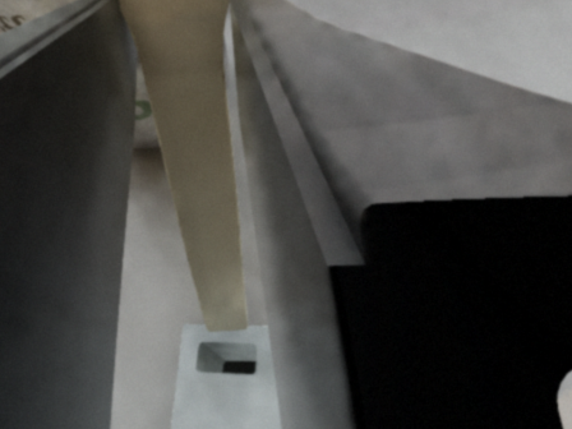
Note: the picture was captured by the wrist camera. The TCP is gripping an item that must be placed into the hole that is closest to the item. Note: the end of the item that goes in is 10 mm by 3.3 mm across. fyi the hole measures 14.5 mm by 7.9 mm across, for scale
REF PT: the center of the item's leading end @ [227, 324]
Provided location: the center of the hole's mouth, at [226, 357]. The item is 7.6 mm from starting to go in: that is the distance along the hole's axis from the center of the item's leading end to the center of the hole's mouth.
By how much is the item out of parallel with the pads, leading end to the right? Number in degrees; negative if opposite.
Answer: 0.6
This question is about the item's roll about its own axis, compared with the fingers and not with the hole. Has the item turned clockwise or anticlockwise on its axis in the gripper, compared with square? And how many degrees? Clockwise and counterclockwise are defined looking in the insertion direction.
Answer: anticlockwise, 0.1°
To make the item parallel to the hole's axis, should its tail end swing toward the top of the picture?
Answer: no
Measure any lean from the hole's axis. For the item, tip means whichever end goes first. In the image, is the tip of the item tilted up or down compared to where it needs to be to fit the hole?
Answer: down
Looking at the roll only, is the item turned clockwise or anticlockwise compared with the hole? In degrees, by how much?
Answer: anticlockwise, 8.5°
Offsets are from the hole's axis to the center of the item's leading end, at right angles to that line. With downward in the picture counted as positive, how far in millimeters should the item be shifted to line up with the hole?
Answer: +6.4 mm
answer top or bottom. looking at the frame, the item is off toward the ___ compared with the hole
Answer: top
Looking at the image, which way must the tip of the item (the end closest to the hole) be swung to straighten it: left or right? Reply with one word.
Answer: right
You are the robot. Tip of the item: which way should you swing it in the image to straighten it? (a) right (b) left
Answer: a
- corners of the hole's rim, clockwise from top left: [198, 341], [257, 343], [255, 374], [195, 371]
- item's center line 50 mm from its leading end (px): [207, 210]
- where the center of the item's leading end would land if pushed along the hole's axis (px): [234, 331]
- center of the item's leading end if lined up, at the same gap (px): [219, 351]
